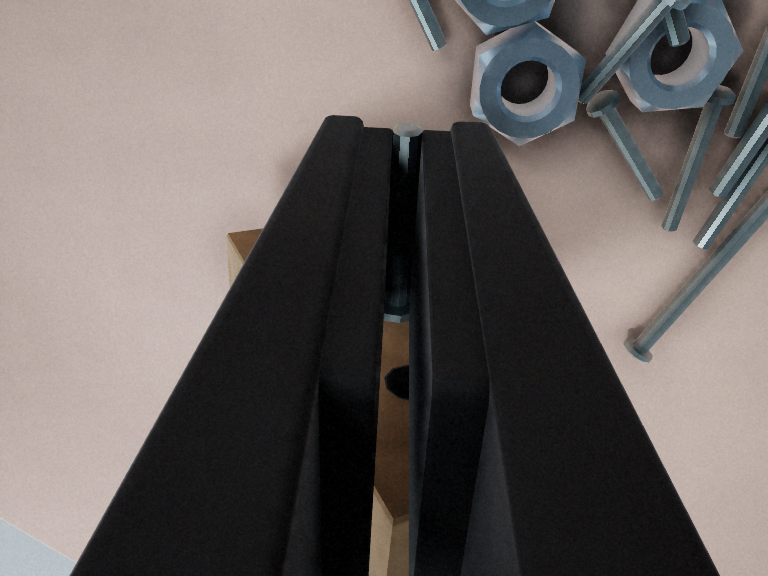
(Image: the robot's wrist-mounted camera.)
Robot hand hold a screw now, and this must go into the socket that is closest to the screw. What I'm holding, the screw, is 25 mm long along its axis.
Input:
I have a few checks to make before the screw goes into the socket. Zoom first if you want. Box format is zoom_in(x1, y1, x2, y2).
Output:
zoom_in(70, 50, 510, 490)
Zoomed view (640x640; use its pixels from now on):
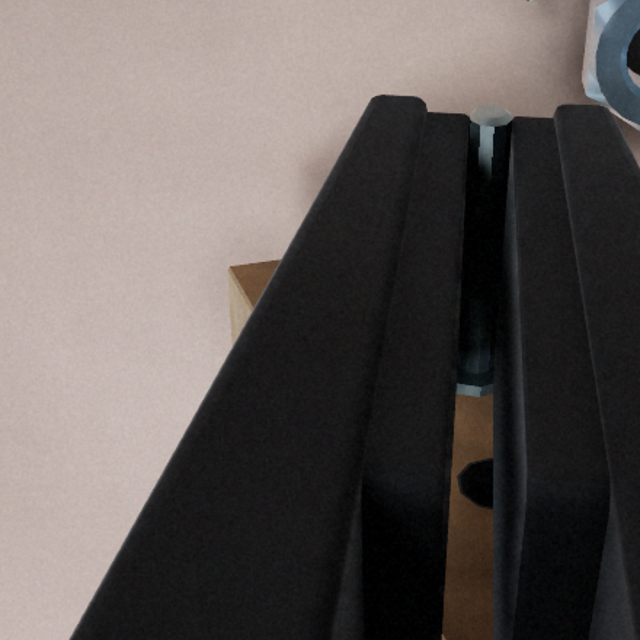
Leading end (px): (474, 384)
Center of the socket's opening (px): (497, 483)
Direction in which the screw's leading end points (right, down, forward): [-0.03, 0.77, 0.63]
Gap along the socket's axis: 0.0117 m
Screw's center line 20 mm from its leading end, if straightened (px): (496, 158)
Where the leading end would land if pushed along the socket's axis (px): (463, 491)
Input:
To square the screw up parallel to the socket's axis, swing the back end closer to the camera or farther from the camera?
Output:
Farther
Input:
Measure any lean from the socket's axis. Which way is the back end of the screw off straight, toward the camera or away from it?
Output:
Toward the camera, by 8.0°.
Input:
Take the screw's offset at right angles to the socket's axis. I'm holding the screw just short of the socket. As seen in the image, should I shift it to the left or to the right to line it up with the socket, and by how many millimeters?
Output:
To the right, 3.0 mm
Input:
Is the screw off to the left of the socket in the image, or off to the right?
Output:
It's off to the left.
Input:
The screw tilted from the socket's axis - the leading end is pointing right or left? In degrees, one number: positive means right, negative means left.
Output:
1.4
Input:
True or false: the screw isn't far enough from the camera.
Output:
True
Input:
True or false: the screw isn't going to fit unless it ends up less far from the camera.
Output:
False
